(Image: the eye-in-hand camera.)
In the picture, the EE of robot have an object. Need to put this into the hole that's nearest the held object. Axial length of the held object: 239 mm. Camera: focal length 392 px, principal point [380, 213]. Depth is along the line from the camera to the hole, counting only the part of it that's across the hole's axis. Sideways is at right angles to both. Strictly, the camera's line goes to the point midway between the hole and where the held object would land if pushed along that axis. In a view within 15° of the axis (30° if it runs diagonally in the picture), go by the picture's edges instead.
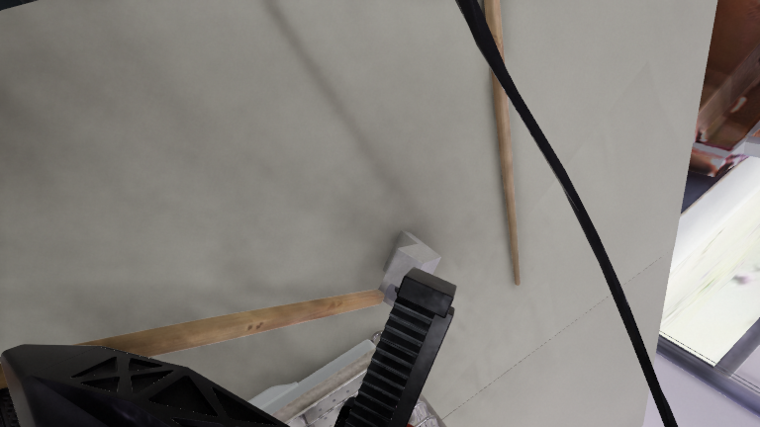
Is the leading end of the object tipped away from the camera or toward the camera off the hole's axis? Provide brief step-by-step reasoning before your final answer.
If it were straight, the object would be seen about 27° from end-on
It's seen about 34° from end-on
Its back end leans 34 - 27 = 7° away from the camera, so its leading end points toward the camera
Final answer: Toward

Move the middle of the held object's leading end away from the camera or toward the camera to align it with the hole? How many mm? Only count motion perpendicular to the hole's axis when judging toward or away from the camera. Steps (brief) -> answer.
Leading end at [379, 296], hole at [393, 292]
Gap along the axis ≈ 1.1 mm
Pushed straight in, it lands at [380, 295]
Its miss has a component of 13.1 px away from the camera
Scale that way ≈ 1.6 px/mm
Offset = 13.1 / 1.6 = 8.2 mm
Final answer: Toward, 8.2 mm
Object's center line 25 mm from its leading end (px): [352, 301]
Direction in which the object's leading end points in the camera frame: [0.55, 0.06, 0.83]
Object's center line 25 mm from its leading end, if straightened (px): [358, 305]
